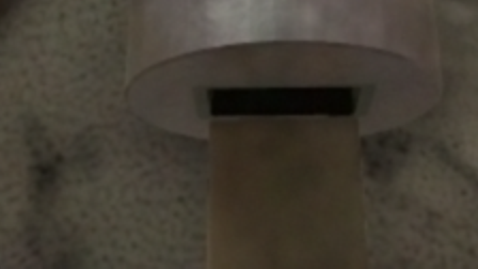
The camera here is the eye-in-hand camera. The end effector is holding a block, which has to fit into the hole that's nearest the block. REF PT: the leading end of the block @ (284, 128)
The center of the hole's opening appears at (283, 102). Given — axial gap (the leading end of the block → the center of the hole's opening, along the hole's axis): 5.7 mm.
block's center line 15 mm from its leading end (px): (286, 217)
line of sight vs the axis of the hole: 72 degrees
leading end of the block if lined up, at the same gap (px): (284, 133)
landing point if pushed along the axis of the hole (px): (283, 97)
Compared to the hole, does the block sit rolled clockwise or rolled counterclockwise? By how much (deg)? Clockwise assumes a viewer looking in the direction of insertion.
counterclockwise, 2 degrees
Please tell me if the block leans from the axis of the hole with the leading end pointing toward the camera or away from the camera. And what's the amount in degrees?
away, 1 degree
